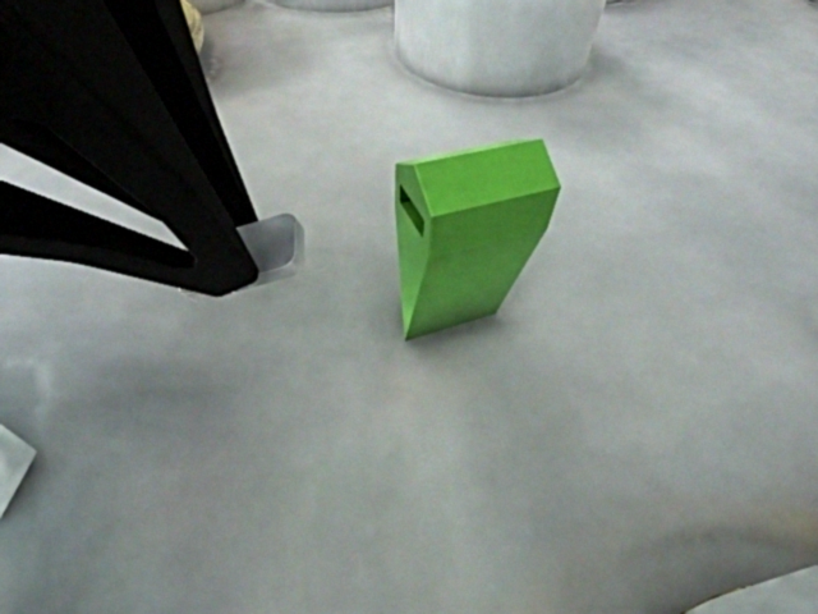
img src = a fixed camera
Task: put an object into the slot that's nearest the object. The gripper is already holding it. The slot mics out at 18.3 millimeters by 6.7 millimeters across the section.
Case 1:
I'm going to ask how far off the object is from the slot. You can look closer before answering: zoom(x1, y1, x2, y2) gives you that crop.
zoom(220, 90, 490, 360)
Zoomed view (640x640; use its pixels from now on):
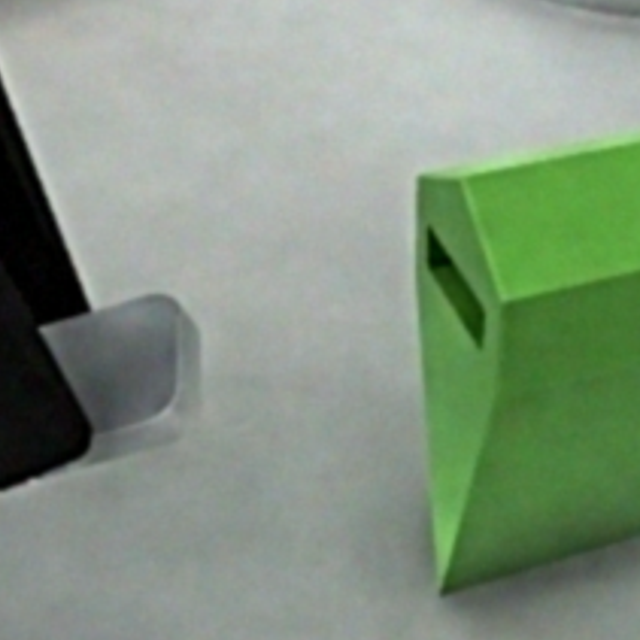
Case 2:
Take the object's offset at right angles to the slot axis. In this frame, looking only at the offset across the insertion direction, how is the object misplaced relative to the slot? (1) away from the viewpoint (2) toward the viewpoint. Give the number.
2
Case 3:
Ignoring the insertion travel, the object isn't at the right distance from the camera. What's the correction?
Move it farther from the camera.
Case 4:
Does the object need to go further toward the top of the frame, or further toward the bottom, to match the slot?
Further toward the top
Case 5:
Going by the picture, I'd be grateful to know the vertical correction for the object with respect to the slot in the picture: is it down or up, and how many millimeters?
Up, 1.4 mm
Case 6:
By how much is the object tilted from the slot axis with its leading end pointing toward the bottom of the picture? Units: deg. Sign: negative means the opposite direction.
-3
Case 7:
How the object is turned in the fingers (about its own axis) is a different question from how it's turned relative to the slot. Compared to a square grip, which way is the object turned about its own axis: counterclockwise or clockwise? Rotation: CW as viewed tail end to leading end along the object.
clockwise
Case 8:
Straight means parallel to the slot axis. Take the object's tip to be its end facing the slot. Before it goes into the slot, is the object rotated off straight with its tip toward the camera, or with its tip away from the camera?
It's rotated with its tip toward the camera.
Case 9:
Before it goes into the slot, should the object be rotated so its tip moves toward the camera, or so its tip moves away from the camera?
It should be rotated so its tip moves away from the camera.
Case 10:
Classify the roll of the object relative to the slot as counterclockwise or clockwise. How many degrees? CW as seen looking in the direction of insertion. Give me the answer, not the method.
clockwise, 10°
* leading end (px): (191, 359)
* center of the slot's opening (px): (454, 287)
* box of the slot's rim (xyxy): [426, 222, 485, 354]
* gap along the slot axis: 33.0 mm
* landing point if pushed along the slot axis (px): (461, 297)
